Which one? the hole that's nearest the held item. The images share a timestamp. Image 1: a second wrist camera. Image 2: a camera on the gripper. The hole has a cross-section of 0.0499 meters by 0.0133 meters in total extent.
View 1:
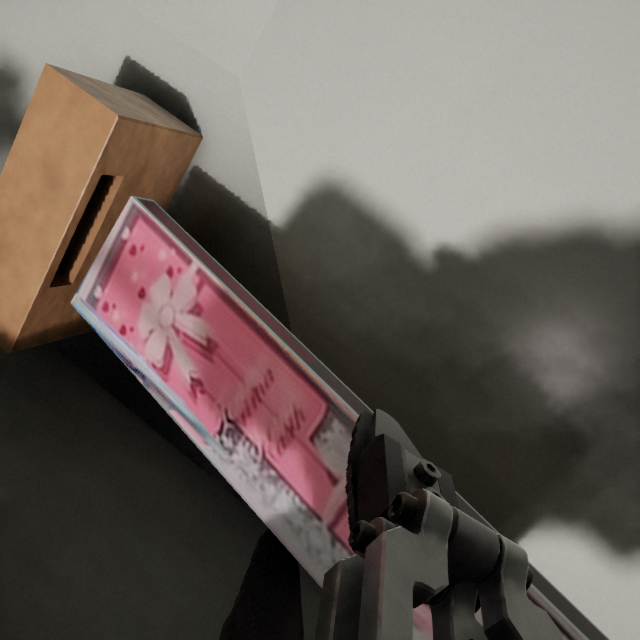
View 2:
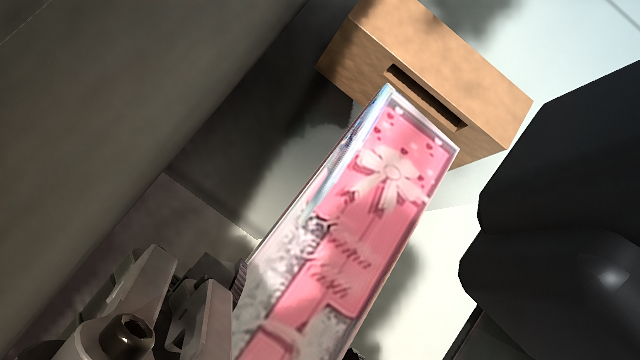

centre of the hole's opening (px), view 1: [86, 232]
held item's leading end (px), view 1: [110, 251]
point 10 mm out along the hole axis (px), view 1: [105, 247]
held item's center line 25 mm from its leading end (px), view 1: [152, 294]
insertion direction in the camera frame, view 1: [-0.79, -0.59, 0.17]
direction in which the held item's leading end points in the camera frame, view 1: [-0.69, -0.65, 0.31]
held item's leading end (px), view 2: [417, 120]
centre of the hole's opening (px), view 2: [424, 99]
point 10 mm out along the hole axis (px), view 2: [415, 113]
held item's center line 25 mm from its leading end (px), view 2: [395, 154]
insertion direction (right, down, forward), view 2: [0.54, -0.77, 0.33]
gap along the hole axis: 15.2 mm
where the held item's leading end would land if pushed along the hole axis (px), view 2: [431, 98]
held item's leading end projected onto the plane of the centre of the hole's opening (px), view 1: [81, 228]
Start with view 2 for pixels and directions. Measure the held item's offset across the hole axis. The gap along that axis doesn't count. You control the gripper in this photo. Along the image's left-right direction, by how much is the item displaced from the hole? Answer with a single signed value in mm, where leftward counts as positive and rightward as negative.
-2.8 mm
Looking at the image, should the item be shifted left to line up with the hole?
Yes
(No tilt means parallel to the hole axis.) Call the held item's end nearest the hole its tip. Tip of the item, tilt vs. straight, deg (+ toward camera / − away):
-11°
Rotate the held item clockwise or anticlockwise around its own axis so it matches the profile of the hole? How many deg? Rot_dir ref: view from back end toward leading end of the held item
anticlockwise, 1 degree
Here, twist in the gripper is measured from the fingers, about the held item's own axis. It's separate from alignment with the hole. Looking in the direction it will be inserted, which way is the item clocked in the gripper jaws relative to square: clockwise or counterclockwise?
Clockwise
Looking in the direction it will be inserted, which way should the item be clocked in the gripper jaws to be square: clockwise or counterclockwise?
Counterclockwise
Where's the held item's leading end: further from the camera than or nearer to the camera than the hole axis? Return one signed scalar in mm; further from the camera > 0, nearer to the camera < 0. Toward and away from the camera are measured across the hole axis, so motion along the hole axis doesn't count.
-3.4
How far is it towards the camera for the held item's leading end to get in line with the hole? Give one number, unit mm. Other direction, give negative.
-3.4
